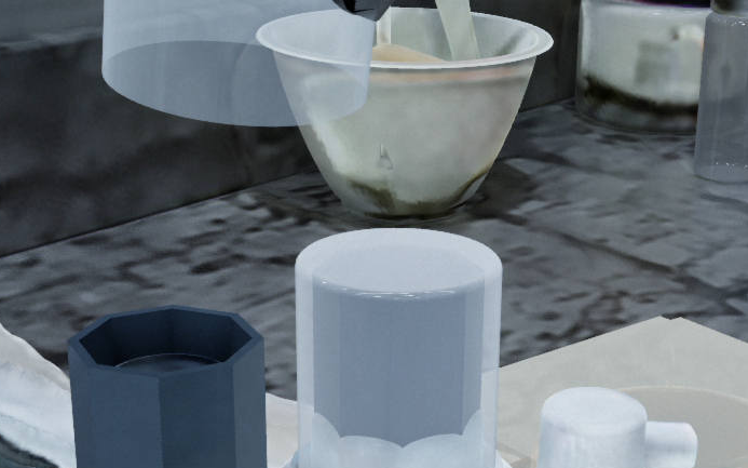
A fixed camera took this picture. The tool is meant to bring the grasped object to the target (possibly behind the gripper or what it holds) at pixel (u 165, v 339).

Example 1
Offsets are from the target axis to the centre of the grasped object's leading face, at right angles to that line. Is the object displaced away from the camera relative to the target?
No

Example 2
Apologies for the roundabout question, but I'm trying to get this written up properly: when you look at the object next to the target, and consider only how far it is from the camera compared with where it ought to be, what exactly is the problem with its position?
It's too close to the camera

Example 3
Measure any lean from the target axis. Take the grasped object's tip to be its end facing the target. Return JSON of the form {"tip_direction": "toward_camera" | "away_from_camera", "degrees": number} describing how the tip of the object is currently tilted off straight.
{"tip_direction": "away_from_camera", "degrees": 5}

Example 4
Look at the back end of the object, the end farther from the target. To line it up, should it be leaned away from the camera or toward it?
Away

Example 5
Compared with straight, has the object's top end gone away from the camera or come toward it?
Toward

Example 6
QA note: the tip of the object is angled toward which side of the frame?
Left

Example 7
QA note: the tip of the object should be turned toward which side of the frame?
Right

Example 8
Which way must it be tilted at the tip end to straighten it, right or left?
right

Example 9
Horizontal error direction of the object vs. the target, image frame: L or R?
R

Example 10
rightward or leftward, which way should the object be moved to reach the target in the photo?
leftward

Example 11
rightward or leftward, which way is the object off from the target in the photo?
rightward
